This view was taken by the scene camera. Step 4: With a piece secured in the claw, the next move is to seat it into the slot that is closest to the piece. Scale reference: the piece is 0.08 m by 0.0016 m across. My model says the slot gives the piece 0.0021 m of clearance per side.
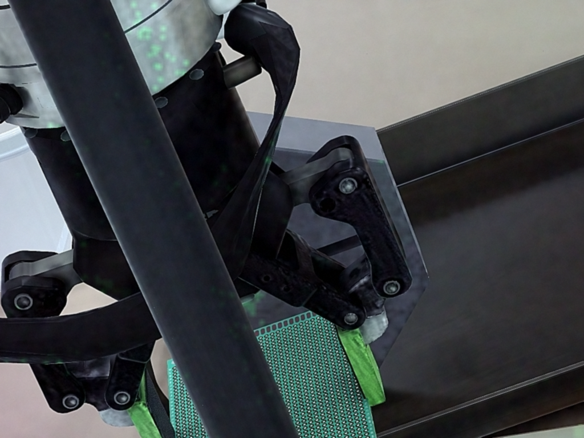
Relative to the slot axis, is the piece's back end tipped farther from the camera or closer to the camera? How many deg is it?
Closer, 0.6 deg
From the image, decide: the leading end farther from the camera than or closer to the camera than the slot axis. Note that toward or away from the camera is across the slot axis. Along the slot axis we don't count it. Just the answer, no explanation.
Closer
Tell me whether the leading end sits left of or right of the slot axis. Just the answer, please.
Left
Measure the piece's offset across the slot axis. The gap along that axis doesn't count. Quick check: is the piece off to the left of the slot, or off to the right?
It's off to the left.
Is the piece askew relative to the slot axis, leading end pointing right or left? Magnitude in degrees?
Right, 0.7 deg
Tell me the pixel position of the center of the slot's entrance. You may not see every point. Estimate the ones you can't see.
[287, 265]
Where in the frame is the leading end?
[257, 330]
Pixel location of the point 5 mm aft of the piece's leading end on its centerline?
[257, 336]
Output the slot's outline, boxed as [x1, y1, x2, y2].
[197, 228, 378, 302]
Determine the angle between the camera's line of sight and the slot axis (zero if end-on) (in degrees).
29.4 deg
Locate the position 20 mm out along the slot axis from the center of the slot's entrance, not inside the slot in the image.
[291, 287]
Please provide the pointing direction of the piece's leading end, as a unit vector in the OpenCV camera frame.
[-0.08, -0.46, 0.89]
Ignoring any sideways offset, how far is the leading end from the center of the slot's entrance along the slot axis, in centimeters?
6.67 cm
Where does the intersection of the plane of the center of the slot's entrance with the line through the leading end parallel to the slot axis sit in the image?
[245, 254]
